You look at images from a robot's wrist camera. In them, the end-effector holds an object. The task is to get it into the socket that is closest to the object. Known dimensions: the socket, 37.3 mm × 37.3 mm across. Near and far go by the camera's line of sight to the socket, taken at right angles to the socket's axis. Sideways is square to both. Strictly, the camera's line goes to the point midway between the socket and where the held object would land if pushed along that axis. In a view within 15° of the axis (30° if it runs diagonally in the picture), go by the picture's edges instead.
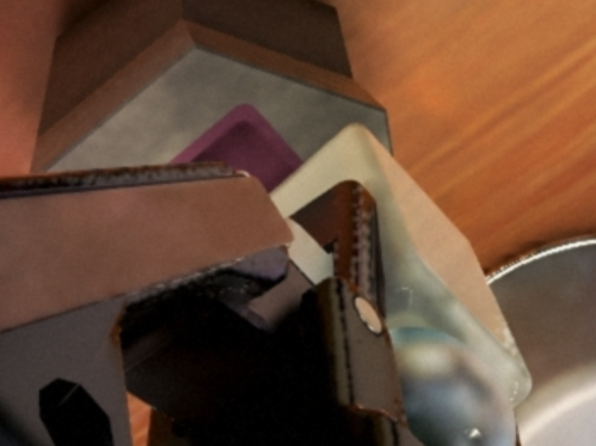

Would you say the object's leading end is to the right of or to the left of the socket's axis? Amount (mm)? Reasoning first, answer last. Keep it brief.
Leading end at (346, 243), socket at (234, 239)
Gap along the axis ≈ 26.0 mm
Pushed straight in, it lands at (319, 200)
Its miss has a component of 93.6 px to the right
Scale that way ≈ 4.87 px/mm
Offset = 93.6 / 4.87 = 19.2 mm
Answer: Right, 19.2 mm
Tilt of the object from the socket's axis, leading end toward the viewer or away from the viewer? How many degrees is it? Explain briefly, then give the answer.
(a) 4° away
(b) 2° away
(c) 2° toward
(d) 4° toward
Leading end at (346, 243)
50 mm back along its center line: (390, 367)
If it were straight, that would be at (421, 364)
The difference has a component of 10.9 px toward the viewer
At about 6.02 px/mm, that's 10.9 / 6.02 = 1.8 mm
Its rear end leans asin(1.8 / 50) = 2° that way, so its leading end points away from the viewer
Answer: b
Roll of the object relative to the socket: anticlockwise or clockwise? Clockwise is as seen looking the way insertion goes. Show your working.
Across its leading end, its midline runs from (276, 304) to (416, 182)
Matched to the socket, that would run from (274, 302) to (418, 185)
So it's rolled about 2° anticlockwise
Answer: Anticlockwise
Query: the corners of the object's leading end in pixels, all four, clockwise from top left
(211, 241), (355, 115), (473, 245), (337, 362)
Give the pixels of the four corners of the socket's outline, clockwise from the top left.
(100, 237), (244, 115), (358, 241), (225, 355)
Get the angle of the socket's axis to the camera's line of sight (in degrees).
21°
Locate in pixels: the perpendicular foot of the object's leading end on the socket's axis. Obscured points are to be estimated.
(251, 288)
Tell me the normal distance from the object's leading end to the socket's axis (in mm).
19.2 mm
